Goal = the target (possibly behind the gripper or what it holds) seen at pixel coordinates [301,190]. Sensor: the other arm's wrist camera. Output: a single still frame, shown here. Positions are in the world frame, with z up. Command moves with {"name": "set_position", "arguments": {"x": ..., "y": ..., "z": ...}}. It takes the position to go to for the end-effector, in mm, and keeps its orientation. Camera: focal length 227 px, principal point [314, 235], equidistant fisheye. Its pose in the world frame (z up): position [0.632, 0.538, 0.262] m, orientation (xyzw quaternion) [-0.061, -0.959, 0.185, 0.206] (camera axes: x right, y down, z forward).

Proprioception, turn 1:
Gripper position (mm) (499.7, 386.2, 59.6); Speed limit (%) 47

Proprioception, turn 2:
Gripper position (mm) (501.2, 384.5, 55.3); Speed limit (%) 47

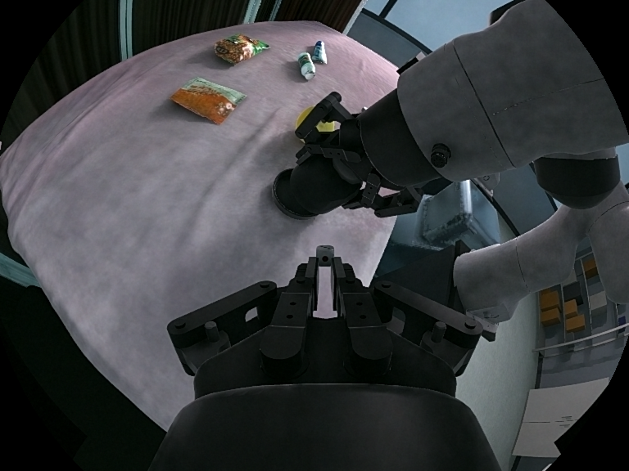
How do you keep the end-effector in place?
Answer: {"name": "set_position", "arguments": {"x": 501.2, "y": 384.5, "z": 55.3}}
